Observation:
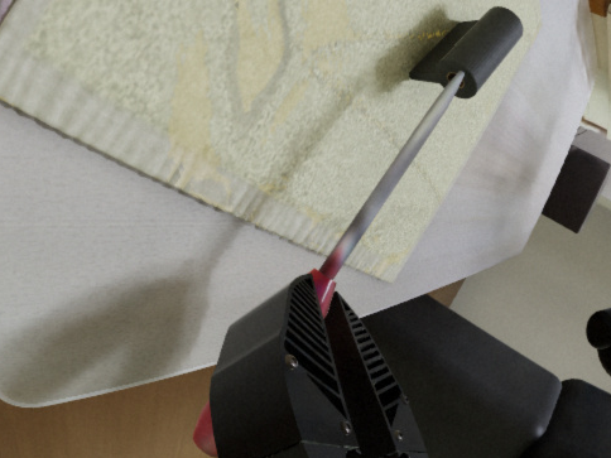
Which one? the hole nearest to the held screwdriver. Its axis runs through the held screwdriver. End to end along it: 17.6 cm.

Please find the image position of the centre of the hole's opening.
(455, 80)

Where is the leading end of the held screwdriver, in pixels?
(462, 72)

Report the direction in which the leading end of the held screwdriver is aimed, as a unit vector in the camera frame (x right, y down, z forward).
[0.56, -0.81, 0.17]

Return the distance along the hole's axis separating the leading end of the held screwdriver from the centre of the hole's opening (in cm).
0.24

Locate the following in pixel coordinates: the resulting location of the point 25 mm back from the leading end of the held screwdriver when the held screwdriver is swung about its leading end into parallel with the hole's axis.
(429, 110)

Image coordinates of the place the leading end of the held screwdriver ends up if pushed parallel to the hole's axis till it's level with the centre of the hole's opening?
(465, 69)

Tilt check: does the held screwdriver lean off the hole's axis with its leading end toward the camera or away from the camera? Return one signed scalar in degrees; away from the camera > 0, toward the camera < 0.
-5

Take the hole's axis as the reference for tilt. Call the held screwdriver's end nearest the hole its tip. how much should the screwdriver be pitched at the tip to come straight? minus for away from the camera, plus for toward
-5°

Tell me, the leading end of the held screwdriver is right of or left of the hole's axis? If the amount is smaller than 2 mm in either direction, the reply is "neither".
neither

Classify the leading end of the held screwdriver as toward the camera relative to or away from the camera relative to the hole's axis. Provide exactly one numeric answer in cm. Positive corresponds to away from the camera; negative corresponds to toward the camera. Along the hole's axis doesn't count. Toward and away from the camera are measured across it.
-0.99
